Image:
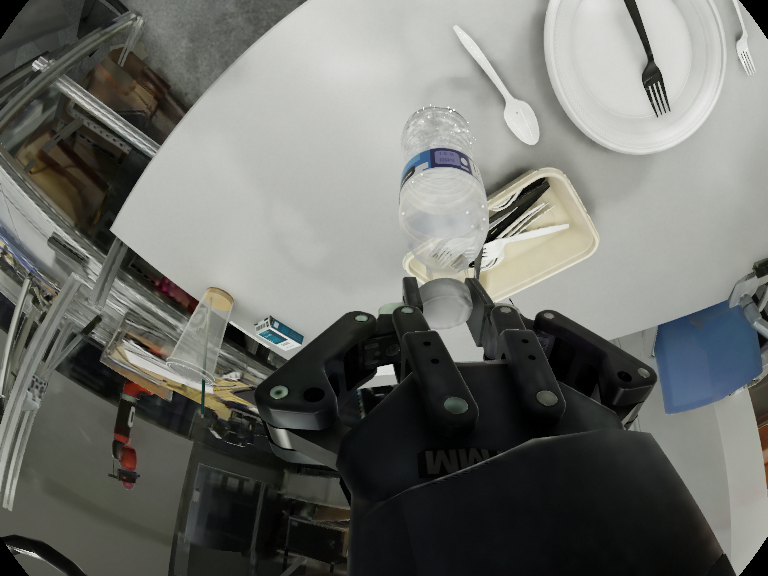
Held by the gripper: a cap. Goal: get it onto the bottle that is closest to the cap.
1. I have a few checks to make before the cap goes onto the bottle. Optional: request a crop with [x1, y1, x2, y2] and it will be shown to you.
[360, 210, 480, 330]
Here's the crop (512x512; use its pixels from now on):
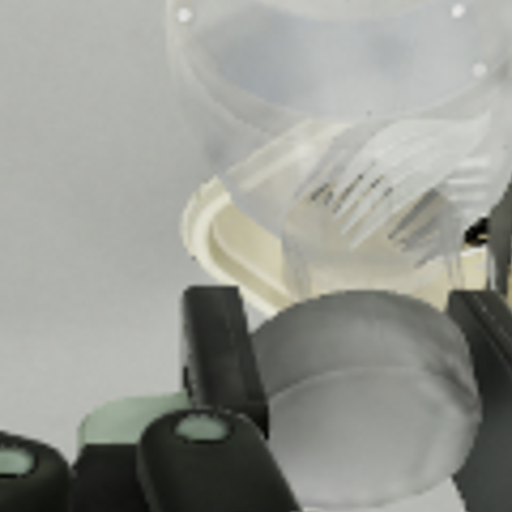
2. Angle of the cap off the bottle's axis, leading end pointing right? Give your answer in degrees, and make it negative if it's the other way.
-5.7
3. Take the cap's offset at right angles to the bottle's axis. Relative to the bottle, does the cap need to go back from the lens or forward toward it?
Back from the lens, 2.9 mm.
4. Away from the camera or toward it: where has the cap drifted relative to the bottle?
Toward it
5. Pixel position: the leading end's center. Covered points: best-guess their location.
[349, 366]
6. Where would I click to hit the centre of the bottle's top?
[374, 289]
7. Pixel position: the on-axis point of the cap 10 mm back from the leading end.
[358, 432]
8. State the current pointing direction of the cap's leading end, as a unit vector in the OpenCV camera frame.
[0.00, -0.76, 0.65]
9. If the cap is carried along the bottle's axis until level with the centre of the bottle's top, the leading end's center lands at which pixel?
[346, 276]
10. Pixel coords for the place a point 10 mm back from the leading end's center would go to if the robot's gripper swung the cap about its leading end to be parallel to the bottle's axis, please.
[350, 434]
